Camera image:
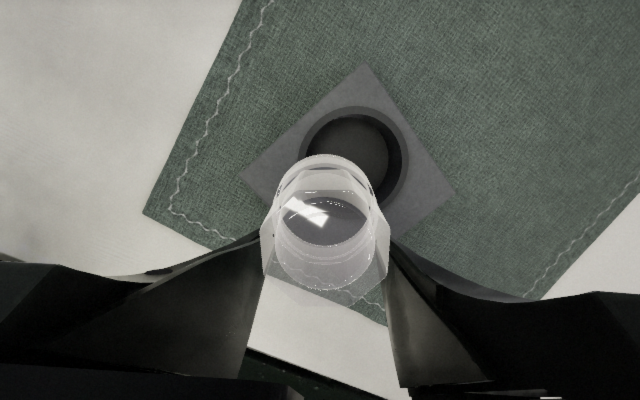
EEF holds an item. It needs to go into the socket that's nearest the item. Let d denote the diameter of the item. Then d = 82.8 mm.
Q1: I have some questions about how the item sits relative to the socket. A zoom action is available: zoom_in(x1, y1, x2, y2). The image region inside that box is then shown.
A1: zoom_in(160, 0, 480, 320)
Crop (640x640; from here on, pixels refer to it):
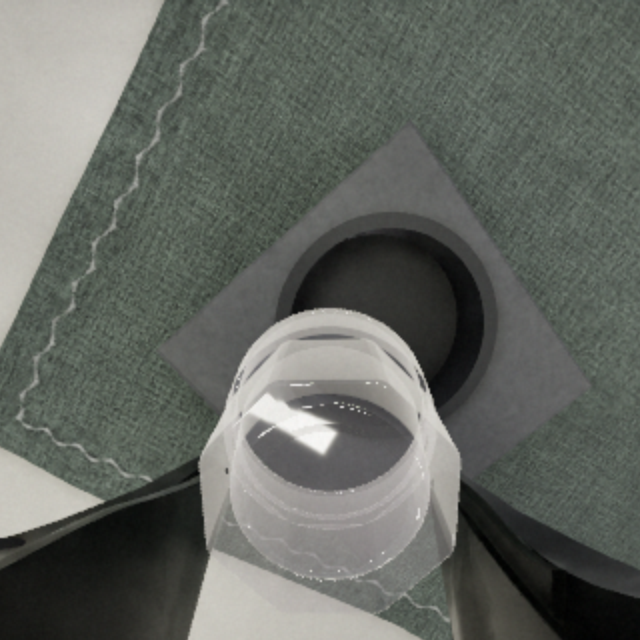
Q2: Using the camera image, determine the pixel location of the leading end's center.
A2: [329, 406]
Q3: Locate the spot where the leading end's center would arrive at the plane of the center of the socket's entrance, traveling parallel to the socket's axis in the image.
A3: [328, 403]
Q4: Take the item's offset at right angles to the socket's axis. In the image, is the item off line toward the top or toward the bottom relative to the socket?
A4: Toward the bottom
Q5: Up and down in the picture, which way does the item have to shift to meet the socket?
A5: Up
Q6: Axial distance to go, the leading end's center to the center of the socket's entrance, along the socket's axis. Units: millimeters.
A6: Hard to tell from nearly end-on: about 0 to 13 mm. A look from the side would help.
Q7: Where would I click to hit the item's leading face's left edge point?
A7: [233, 406]
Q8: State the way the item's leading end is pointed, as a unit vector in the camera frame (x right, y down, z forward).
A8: [0.02, -0.26, 0.97]
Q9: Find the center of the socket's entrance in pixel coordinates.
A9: [387, 332]
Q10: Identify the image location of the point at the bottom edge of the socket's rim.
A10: [384, 426]
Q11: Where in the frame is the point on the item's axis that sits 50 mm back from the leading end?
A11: [329, 448]
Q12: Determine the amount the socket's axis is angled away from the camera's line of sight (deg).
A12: 14°
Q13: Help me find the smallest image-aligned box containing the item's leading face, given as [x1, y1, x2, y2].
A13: [233, 308, 426, 494]
